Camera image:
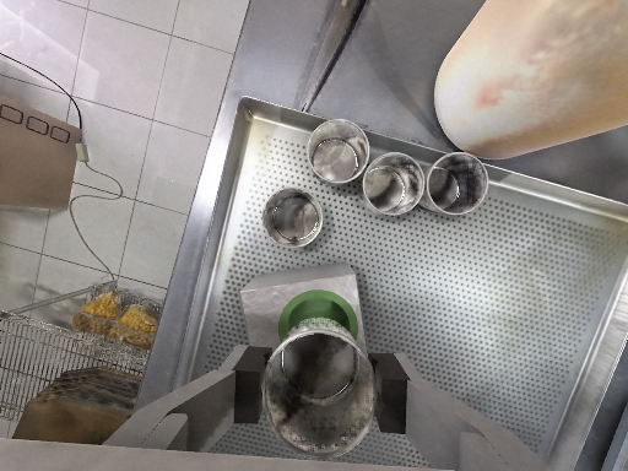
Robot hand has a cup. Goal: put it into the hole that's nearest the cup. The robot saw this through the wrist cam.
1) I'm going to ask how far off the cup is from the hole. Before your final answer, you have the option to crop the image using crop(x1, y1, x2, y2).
crop(190, 250, 400, 460)
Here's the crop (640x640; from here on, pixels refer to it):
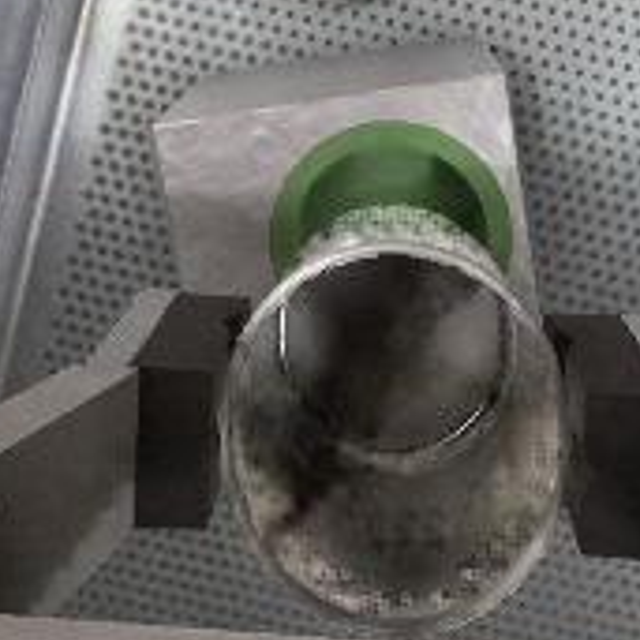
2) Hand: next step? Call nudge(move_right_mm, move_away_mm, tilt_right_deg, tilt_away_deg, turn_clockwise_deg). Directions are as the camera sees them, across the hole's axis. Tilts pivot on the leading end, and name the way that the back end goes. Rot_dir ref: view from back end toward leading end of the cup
nudge(0.3, 2.4, 1, 12, 0)
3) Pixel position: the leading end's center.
[392, 328]
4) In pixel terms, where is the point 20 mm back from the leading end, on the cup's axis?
[394, 411]
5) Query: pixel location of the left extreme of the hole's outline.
[292, 243]
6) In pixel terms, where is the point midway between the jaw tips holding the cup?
[394, 345]
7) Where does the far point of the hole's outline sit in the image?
[394, 332]
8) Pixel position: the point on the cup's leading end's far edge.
[397, 462]
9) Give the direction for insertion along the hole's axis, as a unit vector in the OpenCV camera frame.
[0.00, -0.07, 1.00]
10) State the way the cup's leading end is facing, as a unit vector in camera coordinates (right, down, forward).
[0.02, 0.14, 0.99]
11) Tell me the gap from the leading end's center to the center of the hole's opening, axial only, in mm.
28.7 mm
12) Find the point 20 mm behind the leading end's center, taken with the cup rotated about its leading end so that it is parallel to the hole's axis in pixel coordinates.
[397, 445]
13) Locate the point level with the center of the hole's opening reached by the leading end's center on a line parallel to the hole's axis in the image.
[388, 228]
